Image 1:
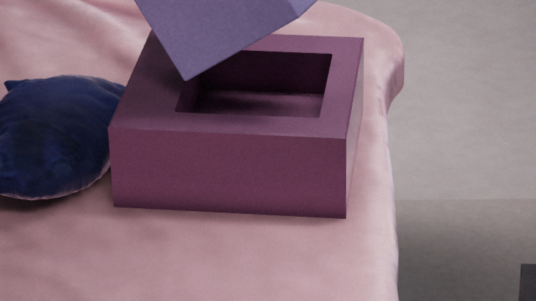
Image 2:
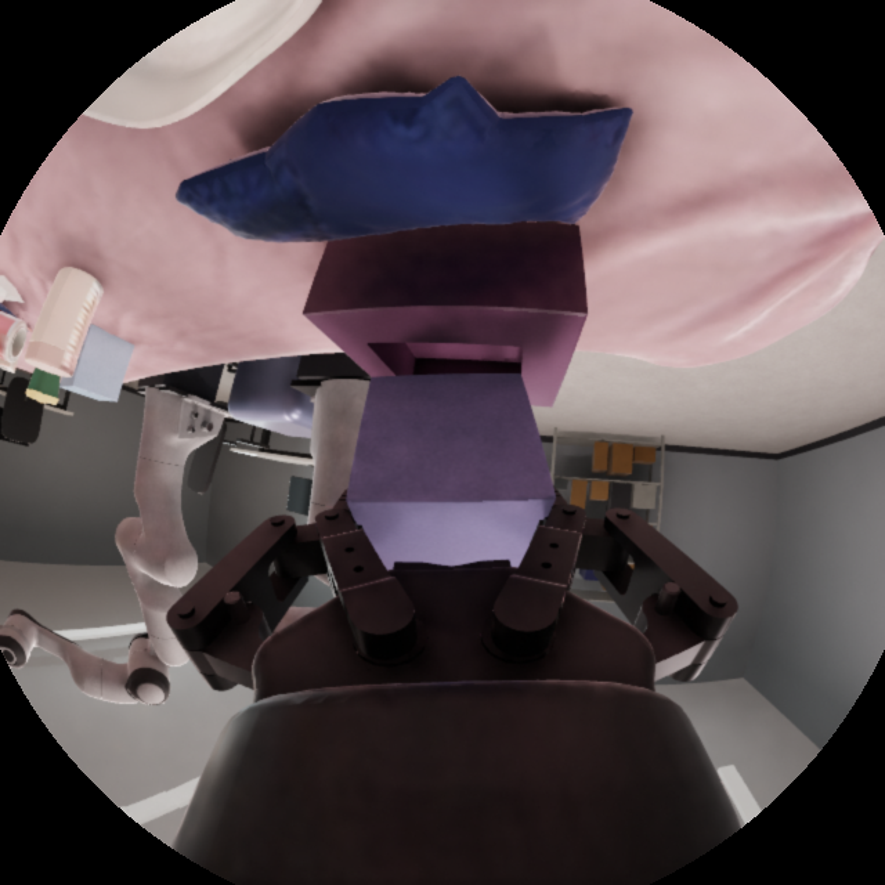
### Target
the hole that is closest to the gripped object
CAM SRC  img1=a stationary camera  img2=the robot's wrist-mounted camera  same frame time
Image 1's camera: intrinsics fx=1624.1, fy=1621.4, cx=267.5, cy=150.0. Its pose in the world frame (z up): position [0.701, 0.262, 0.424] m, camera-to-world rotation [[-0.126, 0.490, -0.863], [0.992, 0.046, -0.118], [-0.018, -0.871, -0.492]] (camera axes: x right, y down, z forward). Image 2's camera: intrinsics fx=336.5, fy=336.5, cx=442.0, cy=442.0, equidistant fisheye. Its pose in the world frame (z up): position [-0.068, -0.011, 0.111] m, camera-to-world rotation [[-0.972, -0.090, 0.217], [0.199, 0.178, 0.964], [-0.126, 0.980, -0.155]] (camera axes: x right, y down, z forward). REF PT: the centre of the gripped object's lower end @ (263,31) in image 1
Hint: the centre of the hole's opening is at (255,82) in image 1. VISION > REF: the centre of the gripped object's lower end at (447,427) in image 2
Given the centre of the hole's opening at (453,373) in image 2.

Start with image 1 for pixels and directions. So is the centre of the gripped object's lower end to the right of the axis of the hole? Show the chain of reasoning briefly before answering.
Leading end at (263,31), hole at (255,82)
Gap along the axis ≈ 29.3 mm
Pushed straight in, it lands at (264,83)
Its miss has a component of 8.8 px to the right
Scale that way ≈ 1.96 px/mm
Offset = 8.8 / 1.96 = 4.5 mm
Answer: Yes
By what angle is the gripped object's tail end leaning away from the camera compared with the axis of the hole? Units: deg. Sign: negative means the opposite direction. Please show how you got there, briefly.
If it were straight, the gripped object would be seen about 65° from end-on
It's seen about 85° from end-on
Its tail end leans 85 - 65 = 20° further from the camera, so its leading end points nearer to the camera
Answer: 20
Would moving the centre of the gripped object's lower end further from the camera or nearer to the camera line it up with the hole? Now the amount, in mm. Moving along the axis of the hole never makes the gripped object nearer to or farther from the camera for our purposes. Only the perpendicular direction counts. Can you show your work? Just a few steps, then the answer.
Image 1: leading end at (263,31), hole at (255,82)
Image 2: leading end at (447,427), hole at (453,373)
Let g be the gap along the axis, d the offset away from image 1's camera, and s the offset to the right in image 1
s ≈ 4.5 mm
In image 1 it looks 25.5 mm out along the axis: 0.89 g + 0.45 d = 25.5
In image 2 it looks 0.3 mm across the axis (right is positive): 0.94 d + 0.35 s = 0.3
Solving: g = 29.3 mm, d = -1.4 mm
Answer: 1.4 mm further
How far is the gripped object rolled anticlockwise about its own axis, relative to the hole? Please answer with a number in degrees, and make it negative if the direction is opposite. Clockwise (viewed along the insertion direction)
-8
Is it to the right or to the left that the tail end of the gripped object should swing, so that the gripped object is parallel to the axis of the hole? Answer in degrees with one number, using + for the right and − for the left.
30
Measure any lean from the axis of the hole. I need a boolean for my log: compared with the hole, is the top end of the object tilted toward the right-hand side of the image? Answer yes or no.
no
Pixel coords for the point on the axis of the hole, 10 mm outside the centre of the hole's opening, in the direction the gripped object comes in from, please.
(255,64)
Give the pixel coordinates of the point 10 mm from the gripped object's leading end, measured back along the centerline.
(253,14)
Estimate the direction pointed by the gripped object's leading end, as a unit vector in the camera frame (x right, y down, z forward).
[0.52, 0.84, 0.14]
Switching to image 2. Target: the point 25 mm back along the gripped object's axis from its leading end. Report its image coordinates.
(448,463)
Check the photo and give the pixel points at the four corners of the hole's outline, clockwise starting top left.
(365,342), (522,346), (519,398), (409,391)
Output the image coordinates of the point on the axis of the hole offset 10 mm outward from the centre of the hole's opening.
(451,390)
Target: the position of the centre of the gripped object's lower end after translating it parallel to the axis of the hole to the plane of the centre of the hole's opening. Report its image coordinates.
(453,376)
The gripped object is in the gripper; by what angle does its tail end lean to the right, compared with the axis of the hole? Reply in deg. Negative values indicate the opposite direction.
6
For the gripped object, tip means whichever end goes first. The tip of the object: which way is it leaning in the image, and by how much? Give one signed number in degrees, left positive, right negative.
6°
